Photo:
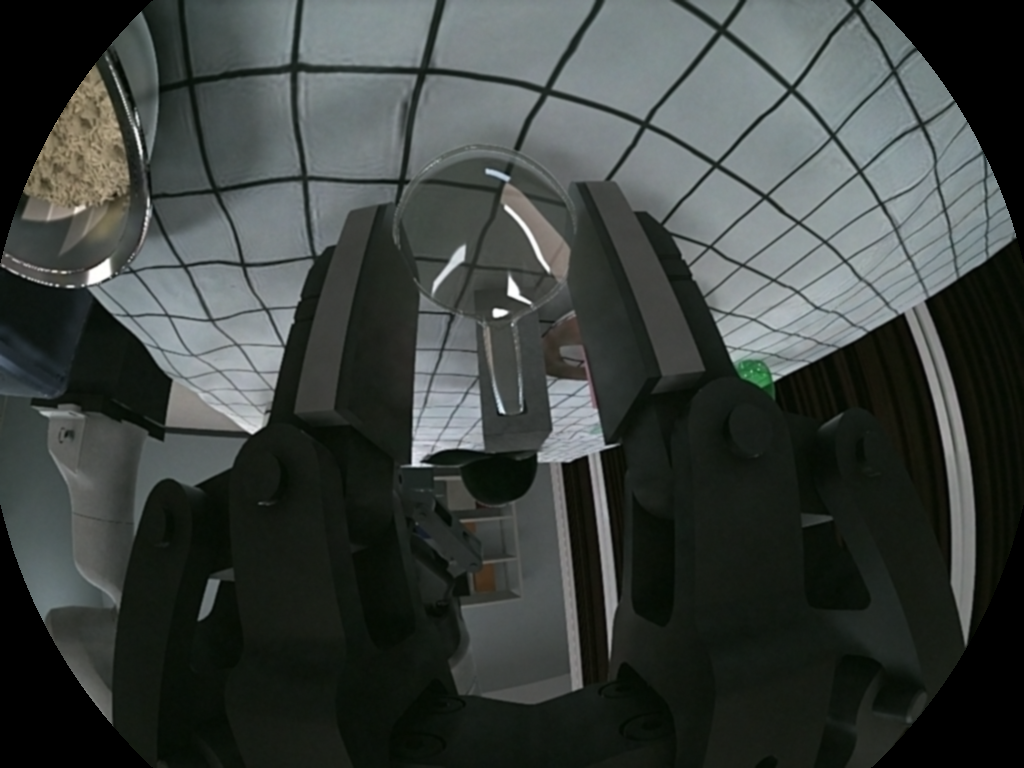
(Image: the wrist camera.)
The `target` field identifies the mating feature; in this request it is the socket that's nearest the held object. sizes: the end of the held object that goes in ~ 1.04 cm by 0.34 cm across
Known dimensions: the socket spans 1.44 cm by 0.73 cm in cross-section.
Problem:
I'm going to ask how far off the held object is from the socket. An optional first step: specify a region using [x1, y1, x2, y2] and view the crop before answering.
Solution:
[450, 340, 550, 440]
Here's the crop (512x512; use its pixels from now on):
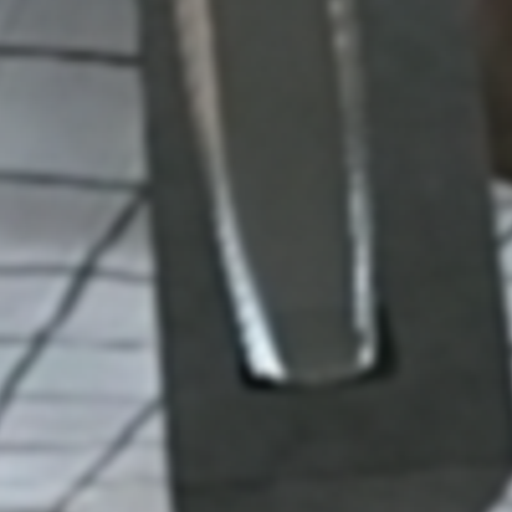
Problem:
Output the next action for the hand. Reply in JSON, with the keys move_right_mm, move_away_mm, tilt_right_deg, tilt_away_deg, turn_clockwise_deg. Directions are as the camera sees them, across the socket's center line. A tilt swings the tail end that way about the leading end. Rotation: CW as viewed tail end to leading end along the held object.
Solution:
{"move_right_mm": -0.2, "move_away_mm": 3.1, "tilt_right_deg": 5, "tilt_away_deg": 0, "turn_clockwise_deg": -1}
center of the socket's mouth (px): (317, 345)
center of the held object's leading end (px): (315, 368)
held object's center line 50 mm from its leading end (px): (287, 152)
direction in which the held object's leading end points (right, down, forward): [0.03, 0.34, 0.94]
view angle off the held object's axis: 16 degrees
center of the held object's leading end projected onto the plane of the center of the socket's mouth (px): (313, 378)
